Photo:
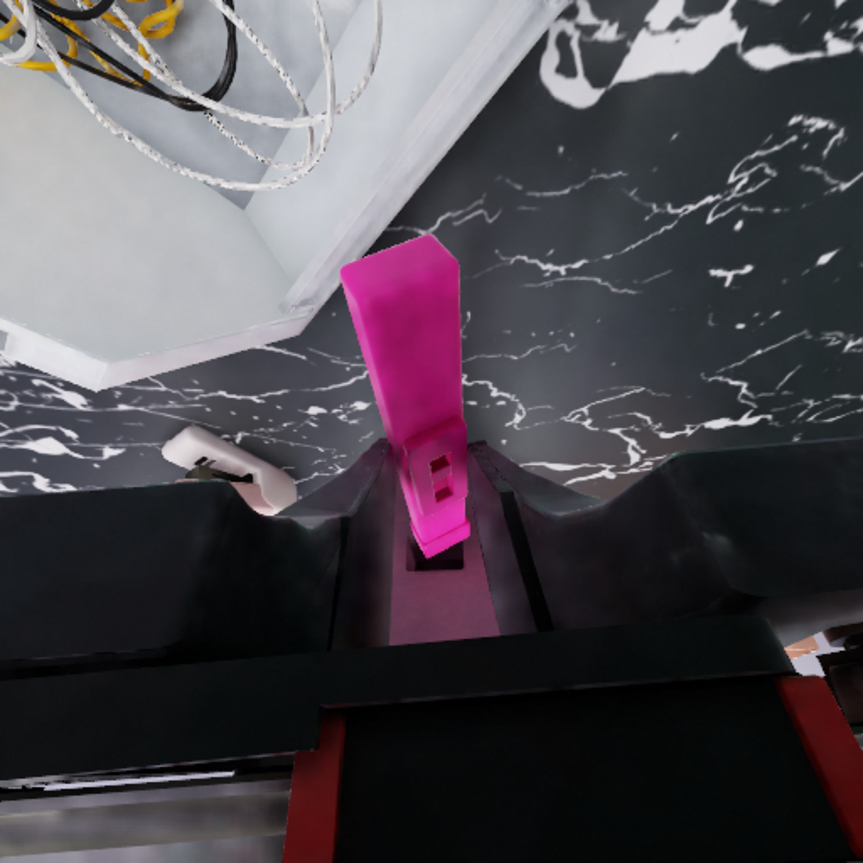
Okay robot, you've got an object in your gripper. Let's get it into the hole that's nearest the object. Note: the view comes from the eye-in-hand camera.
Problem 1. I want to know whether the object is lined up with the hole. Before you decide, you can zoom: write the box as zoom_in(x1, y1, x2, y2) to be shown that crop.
zoom_in(360, 400, 550, 590)
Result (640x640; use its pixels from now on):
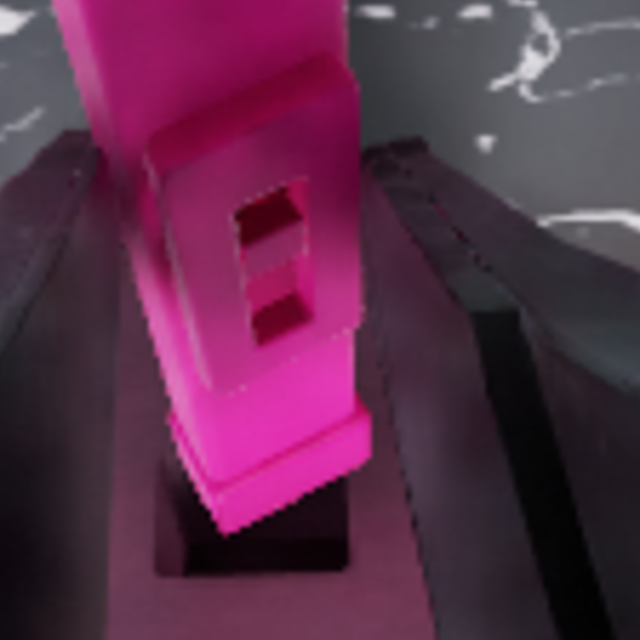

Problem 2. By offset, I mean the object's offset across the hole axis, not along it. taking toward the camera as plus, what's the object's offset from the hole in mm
-4 mm

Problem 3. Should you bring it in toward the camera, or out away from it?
In toward the camera

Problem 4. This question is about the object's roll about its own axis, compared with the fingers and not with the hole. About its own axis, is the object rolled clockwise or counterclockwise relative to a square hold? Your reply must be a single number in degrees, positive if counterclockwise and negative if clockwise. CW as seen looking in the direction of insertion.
24

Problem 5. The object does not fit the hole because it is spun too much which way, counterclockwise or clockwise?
counterclockwise

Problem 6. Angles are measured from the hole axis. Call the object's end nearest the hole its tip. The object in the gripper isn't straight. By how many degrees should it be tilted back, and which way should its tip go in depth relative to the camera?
6°, tip toward the camera

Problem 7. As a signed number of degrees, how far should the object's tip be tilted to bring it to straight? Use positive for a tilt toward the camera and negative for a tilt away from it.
+6°

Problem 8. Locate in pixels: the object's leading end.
[274, 454]

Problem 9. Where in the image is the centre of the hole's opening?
[251, 511]

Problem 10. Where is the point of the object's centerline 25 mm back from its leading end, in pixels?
[265, 387]

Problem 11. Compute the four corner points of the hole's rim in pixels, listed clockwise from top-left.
[157, 455], [345, 448], [350, 572], [152, 578]

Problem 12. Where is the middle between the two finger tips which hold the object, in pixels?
[229, 114]

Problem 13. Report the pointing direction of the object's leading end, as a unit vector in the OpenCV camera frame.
[0.07, 0.54, 0.84]

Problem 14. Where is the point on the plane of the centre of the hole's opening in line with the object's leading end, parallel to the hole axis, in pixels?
[279, 478]
